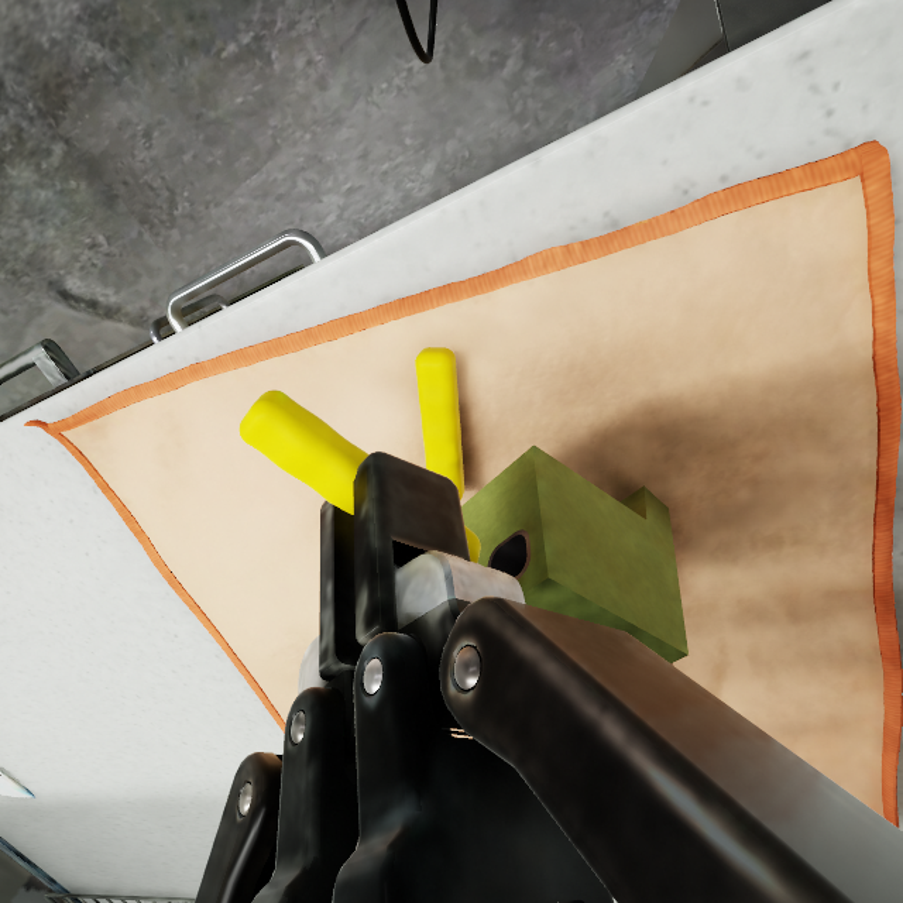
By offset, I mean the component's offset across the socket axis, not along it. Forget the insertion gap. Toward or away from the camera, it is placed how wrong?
Too much toward the camera
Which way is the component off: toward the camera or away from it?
Toward the camera, 2.0 mm.
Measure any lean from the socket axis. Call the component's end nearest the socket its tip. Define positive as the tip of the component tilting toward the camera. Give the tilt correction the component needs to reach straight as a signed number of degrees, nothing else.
-8
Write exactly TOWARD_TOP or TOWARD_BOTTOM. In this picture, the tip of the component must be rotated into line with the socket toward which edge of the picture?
TOWARD_TOP
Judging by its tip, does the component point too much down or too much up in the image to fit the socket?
down
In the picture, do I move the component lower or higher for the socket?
Move it higher in the picture.
